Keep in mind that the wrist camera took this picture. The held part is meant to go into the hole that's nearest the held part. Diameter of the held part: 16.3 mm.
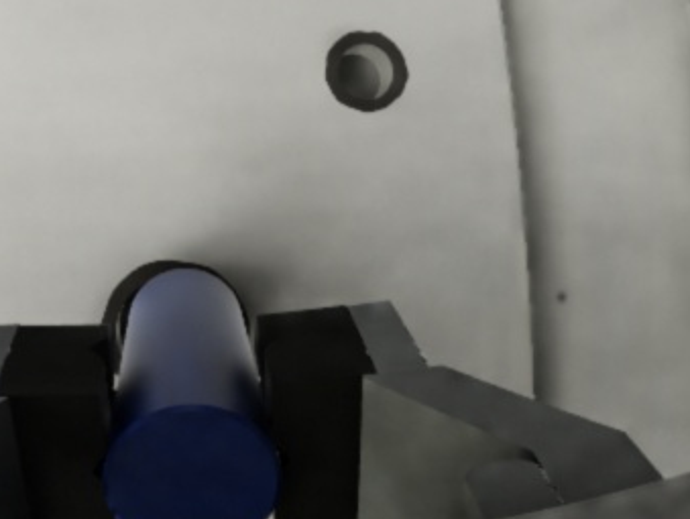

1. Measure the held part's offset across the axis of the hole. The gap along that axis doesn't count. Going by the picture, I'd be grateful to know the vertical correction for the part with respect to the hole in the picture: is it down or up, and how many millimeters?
Down, 2 mm
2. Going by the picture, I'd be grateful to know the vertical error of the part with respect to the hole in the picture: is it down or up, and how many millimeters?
Up, 2 mm
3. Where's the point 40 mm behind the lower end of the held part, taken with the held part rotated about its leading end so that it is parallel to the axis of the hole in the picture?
(187, 372)
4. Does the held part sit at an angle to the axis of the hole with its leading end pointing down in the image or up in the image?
Up
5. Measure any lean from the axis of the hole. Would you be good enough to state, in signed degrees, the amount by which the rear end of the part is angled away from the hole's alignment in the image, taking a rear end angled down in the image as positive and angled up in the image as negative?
+10°
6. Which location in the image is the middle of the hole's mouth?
(175, 333)
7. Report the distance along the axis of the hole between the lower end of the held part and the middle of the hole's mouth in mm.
Unclear from nearly end-on: roughly 0 to 10 mm. A side view would settle it.
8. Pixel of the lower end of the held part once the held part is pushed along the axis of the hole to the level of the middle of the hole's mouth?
(185, 318)
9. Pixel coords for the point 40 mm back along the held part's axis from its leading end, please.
(190, 439)
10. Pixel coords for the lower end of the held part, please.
(185, 320)
